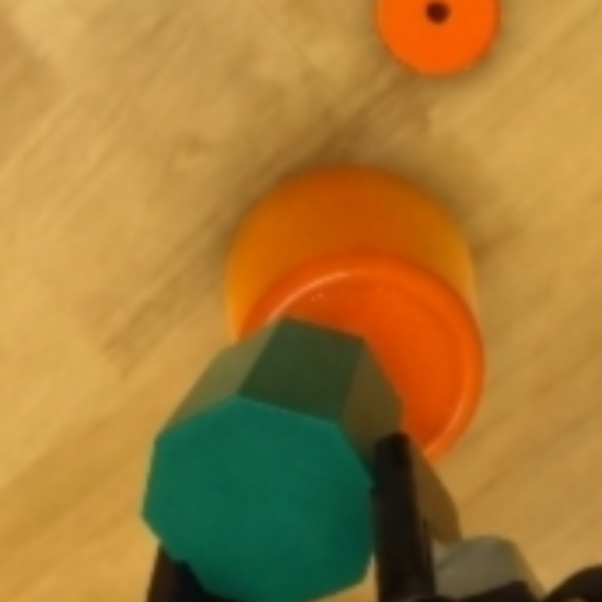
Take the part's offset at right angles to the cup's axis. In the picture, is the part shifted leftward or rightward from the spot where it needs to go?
It's shifted leftward.
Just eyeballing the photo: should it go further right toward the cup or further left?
It should go further right.
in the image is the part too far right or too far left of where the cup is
too far left
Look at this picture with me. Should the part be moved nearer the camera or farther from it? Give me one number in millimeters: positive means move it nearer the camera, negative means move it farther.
-2.4 mm
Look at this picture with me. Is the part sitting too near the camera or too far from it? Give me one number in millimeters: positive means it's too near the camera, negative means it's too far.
+2.4 mm
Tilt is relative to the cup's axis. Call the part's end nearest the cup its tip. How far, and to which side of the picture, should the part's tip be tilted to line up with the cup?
8° to the left
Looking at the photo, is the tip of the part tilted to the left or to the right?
To the right.
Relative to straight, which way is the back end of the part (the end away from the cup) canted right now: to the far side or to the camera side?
Far side
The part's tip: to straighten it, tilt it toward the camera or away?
Away, by 2°.
